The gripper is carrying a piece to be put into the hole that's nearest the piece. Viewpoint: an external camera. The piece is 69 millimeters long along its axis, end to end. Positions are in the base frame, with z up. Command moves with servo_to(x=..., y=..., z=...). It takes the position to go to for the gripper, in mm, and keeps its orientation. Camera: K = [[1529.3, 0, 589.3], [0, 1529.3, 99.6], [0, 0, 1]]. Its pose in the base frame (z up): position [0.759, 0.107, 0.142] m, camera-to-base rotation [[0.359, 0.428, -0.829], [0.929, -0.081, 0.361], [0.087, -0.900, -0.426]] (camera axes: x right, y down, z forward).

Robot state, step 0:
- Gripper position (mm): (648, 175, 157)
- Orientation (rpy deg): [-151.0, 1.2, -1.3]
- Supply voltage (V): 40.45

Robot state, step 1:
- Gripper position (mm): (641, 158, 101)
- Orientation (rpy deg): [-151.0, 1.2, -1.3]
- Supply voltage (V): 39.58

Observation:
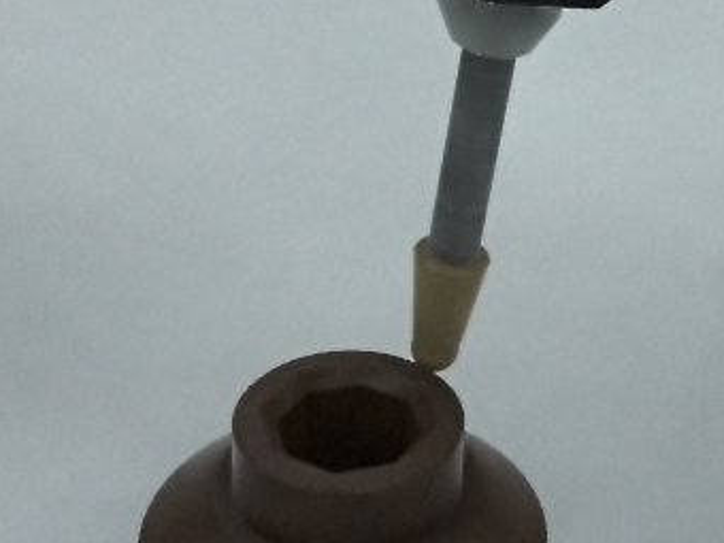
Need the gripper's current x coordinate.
641
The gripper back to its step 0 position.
servo_to(x=648, y=175, z=157)
